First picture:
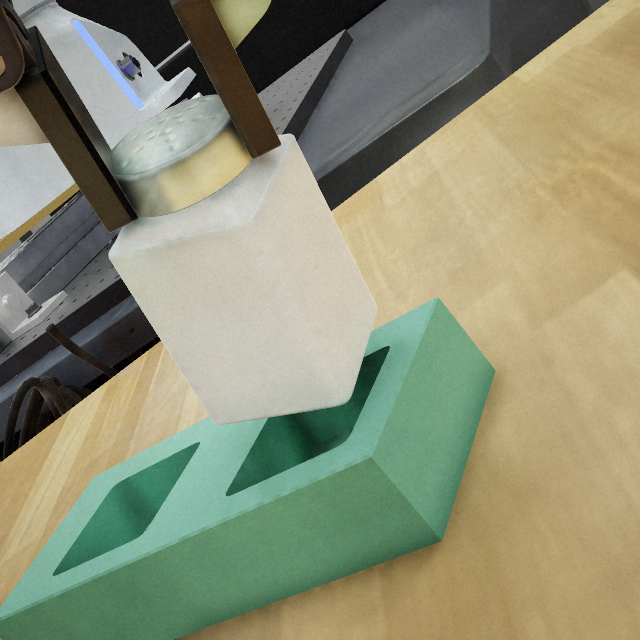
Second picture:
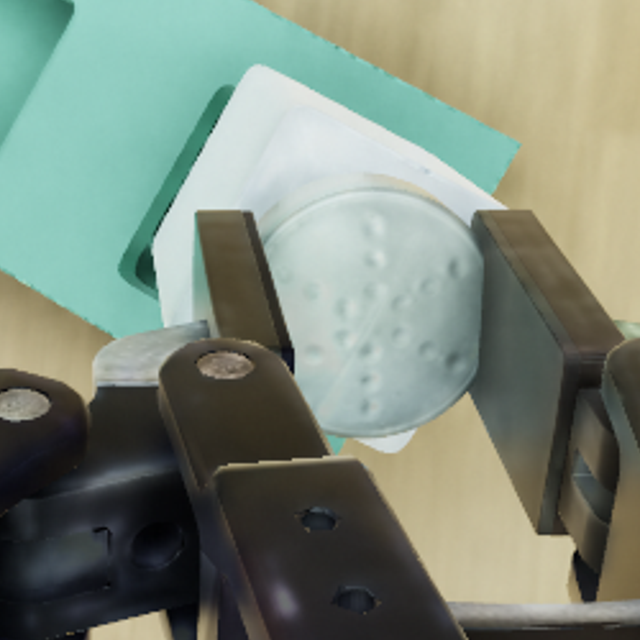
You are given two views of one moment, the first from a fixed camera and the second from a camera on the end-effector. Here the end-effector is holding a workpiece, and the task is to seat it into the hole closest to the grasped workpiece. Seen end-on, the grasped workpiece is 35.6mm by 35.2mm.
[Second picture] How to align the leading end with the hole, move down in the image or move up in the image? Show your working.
Leading end at (294, 206), hole at (265, 232)
Gap along the axis ≈ 10.4 mm
Pushed straight in, it lands at (299, 210)
Its miss has a component of 21.7 px up in the image
Scale that way ≈ 5.92 px/mm
Offset = 21.7 / 5.92 = 3.7 mm
Answer: Down
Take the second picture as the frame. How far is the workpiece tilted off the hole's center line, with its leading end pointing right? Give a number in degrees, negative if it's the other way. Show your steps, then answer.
Leading end at (294, 206)
50 mm back along its center line: (347, 284)
If it were straight, that would be at (267, 181)
The difference has a component of 78.3 px right
At about 8.0 px/mm, that's 78.3 / 8.0 = 9.8 mm
Its back end leans asin(9.8 / 50) = 11° that way, so its leading end points left
Answer: -11
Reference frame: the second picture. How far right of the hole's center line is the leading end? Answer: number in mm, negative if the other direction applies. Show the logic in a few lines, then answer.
Leading end at (294, 206), hole at (265, 232)
Gap along the axis ≈ 10.4 mm
Pushed straight in, it lands at (299, 210)
Its miss has a component of 34.2 px right
Scale that way ≈ 5.97 px/mm
Offset = 34.2 / 5.97 = 5.7 mm
Answer: 5.7
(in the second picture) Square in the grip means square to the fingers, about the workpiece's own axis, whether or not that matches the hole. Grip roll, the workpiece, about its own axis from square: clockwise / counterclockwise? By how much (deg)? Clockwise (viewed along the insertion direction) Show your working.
Across its leading end, its midline runs from (241, 300) to (350, 109)
Square in the fingers, that would run from (292, 311) to (297, 97)
So it's rolled about 28° clockwise
Answer: 28° clockwise
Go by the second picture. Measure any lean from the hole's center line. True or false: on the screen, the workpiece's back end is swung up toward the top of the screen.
False
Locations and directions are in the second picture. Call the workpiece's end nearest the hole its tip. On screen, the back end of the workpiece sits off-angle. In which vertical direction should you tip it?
Up
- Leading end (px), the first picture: (299, 367)
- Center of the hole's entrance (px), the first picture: (308, 419)
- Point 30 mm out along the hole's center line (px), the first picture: (227, 324)
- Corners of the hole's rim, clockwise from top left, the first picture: (277, 401), (393, 342), (347, 442), (221, 499)
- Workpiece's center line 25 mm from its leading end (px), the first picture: (253, 285)
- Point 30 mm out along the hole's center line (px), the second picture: (246, 223)
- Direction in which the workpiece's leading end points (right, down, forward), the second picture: [0.01, -0.25, 0.97]
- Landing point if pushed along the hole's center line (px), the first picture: (326, 399)
